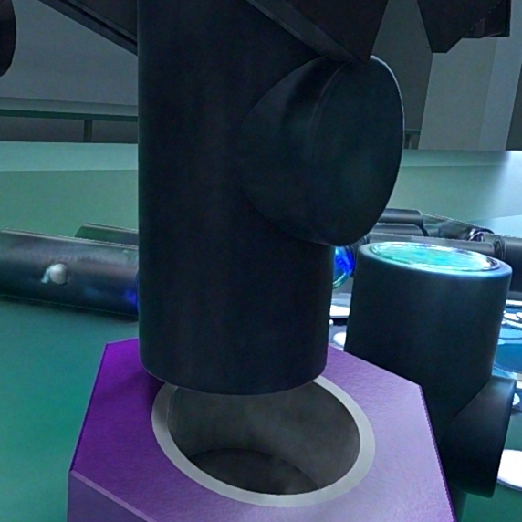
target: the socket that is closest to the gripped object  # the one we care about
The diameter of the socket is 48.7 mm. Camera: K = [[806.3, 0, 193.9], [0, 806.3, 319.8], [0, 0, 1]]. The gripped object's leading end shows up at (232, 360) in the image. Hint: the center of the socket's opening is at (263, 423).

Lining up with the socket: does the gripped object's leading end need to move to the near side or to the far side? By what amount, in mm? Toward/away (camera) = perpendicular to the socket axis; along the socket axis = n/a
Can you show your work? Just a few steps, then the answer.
Leading end at (232, 360), socket at (263, 423)
Gap along the axis ≈ 10.2 mm
Pushed straight in, it lands at (226, 391)
Its miss has a component of 23.4 px to the far side
Scale that way ≈ 2.47 px/mm
Offset = 23.4 / 2.47 = 9.5 mm
Answer: Near side, 9.5 mm
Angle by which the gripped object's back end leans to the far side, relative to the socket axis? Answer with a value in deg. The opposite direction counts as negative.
+13
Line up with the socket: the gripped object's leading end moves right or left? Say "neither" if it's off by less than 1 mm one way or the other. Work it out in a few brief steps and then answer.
Leading end at (232, 360), socket at (263, 423)
Gap along the axis ≈ 10.2 mm
Pushed straight in, it lands at (226, 391)
Its miss has a component of 42.0 px left
Scale that way ≈ 3.93 px/mm
Offset = 42.0 / 3.93 = 10.7 mm
Answer: Right
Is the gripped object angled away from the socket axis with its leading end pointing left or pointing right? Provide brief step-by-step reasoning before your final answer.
Leading end at (232, 360)
50 mm back along its center line: (239, 162)
If it were straight, that would be at (263, 178)
The difference has a component of 28.6 px left
At about 4.41 px/mm, that's 28.6 / 4.41 = 6.5 mm
Its back end leans asin(6.5 / 50) = 7° that way, so its leading end points right
Answer: Right
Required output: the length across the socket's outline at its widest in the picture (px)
197 px
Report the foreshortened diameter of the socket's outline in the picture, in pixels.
126 px
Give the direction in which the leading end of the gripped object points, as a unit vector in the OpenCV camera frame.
[-0.02, 0.94, 0.34]
